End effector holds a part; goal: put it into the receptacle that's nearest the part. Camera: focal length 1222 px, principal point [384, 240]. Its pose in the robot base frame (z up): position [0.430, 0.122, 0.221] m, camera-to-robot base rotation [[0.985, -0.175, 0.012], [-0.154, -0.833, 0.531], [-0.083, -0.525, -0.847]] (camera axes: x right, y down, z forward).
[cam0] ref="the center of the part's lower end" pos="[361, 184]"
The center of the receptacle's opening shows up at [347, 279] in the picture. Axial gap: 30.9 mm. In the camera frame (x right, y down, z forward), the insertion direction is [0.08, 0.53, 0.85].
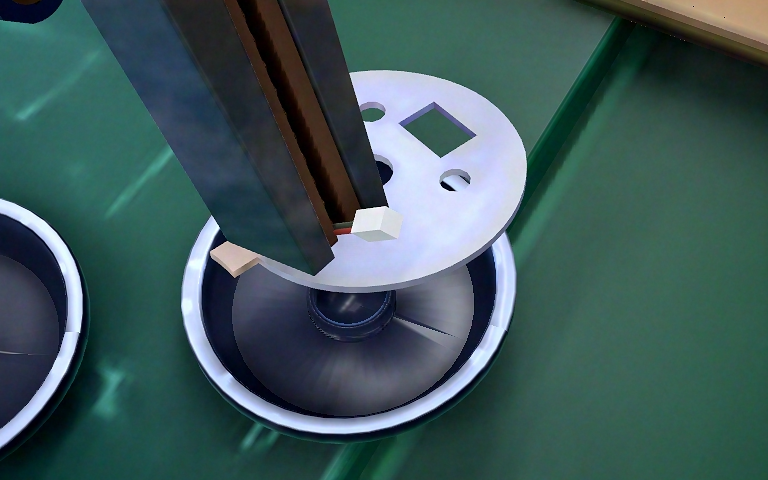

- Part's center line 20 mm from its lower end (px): [351, 101]
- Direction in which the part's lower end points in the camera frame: [0.07, 0.65, 0.75]
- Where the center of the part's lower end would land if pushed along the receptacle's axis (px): [376, 271]
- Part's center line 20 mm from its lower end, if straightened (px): [349, 115]
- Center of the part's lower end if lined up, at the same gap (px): [328, 192]
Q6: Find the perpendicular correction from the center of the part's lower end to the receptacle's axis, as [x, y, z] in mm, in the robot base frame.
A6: [-6.1, -0.4, 0.0]
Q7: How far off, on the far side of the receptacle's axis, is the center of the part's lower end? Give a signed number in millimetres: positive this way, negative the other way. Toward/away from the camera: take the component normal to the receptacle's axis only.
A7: 0.3
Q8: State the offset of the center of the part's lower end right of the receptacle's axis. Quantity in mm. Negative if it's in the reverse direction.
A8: 6.1
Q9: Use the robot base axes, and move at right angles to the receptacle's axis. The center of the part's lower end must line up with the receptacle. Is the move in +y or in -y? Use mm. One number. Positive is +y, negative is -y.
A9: -0.4
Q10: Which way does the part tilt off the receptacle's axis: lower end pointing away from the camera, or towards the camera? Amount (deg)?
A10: 9° towards
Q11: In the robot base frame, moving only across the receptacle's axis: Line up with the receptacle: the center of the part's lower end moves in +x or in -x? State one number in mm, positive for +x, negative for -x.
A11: -6.1
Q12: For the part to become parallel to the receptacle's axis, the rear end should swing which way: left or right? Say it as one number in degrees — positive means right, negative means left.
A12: -2
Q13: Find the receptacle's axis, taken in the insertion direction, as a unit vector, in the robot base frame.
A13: [0.00, 0.00, -1.00]
